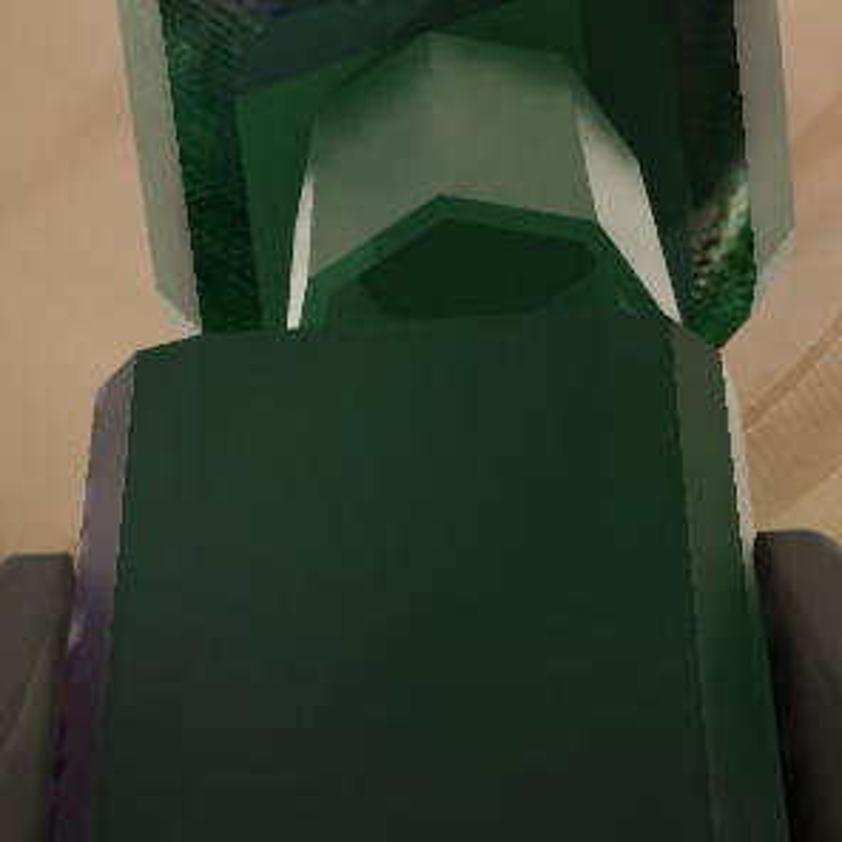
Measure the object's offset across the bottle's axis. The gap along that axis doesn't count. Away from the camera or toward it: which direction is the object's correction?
Away from the camera.
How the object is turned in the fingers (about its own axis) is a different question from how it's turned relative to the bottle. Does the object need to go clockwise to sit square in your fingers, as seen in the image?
Yes
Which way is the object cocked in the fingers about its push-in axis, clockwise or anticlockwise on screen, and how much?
anticlockwise, 4°
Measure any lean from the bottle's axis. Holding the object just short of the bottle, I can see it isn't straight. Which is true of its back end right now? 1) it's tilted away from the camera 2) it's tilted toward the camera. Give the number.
1
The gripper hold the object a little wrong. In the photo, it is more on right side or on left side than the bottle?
Left side
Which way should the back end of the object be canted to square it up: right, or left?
It should be canted right.
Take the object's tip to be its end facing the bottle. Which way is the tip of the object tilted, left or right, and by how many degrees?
Right, 2 degrees
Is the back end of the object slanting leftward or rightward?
It slants leftward.
